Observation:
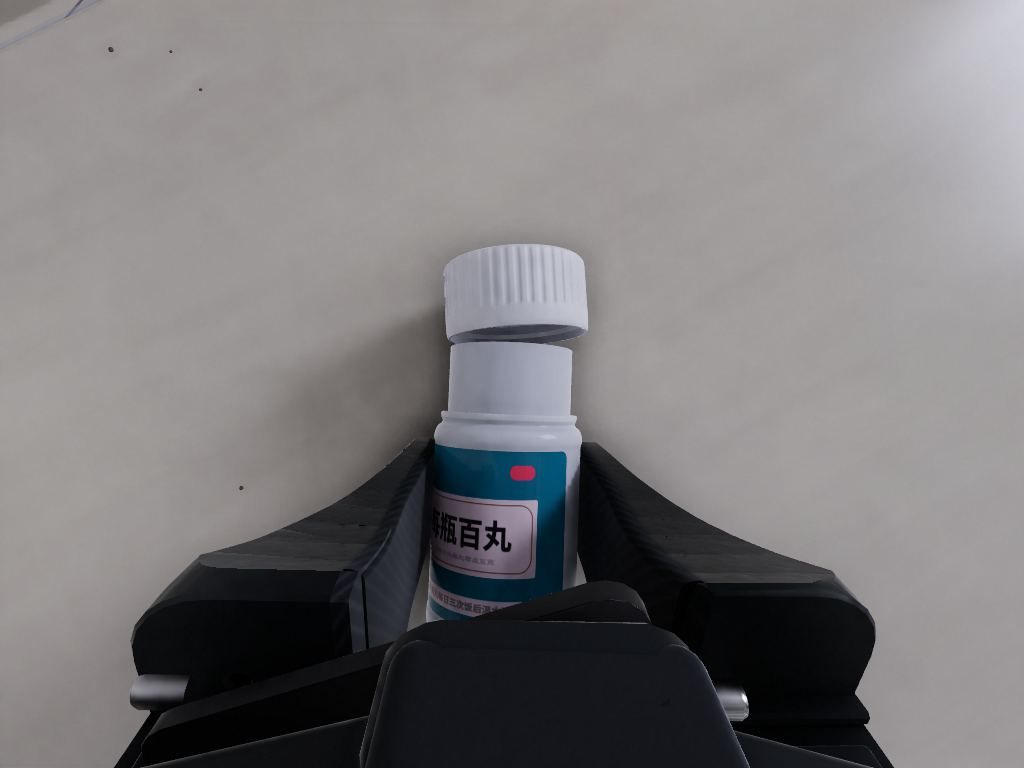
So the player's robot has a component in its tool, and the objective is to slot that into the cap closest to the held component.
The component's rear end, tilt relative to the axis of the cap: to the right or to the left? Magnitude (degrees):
Left, 5°
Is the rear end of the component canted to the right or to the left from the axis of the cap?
Left
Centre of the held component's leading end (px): (511, 350)
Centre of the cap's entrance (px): (517, 336)
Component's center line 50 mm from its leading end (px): (503, 551)
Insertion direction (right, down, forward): [-0.06, -1.00, 0.05]
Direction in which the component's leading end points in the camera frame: [0.04, -1.00, 0.04]
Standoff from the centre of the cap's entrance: 0.0033 m
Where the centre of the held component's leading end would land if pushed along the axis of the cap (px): (510, 337)
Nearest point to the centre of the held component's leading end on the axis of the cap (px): (518, 349)
